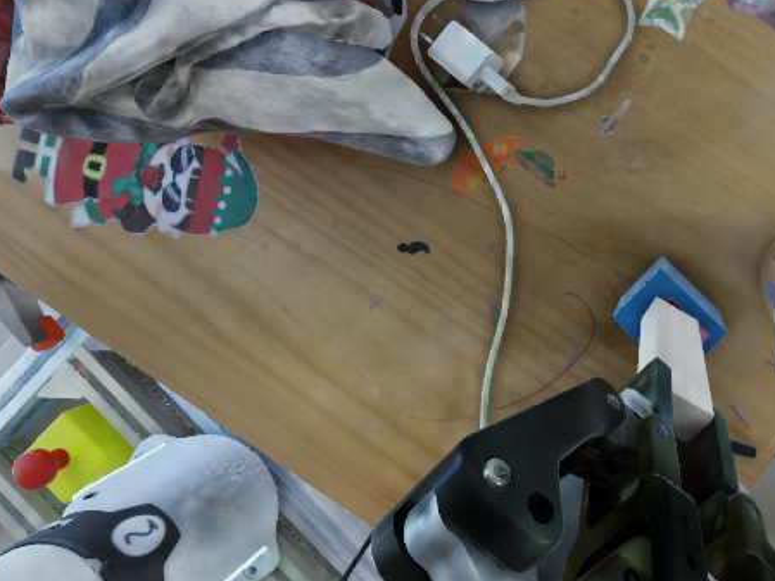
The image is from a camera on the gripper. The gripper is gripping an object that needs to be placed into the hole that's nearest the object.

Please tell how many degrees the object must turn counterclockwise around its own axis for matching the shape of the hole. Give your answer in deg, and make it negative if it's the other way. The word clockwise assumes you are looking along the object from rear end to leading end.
-12
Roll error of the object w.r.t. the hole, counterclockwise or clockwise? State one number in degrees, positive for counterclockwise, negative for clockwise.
12
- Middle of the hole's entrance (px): (677, 328)
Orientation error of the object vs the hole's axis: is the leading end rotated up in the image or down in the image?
Up
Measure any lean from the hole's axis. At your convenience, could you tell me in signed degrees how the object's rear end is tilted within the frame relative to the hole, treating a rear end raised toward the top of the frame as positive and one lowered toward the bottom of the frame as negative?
-12°
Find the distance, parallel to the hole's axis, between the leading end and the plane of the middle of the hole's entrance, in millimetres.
Hard to tell from this far: roughly 0 to 21 mm. A closer look would help.
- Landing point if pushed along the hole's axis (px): (669, 317)
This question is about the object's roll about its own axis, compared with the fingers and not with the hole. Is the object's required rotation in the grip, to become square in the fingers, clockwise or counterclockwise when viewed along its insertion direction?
Clockwise
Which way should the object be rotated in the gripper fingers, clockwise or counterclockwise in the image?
Clockwise
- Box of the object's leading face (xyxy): [640, 295, 698, 343]
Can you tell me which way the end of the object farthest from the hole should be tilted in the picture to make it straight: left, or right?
Left
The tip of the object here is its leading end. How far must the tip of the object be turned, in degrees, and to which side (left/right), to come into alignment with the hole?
2 degrees, right
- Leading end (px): (669, 319)
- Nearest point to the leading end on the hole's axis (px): (678, 330)
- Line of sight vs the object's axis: 26°
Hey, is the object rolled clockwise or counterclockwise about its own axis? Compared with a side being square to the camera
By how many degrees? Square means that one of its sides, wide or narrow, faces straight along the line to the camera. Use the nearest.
35° clockwise
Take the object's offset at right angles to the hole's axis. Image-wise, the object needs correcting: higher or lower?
Lower
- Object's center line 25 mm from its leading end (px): (670, 344)
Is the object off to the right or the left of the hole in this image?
The left
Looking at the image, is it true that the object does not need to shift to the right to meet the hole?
No
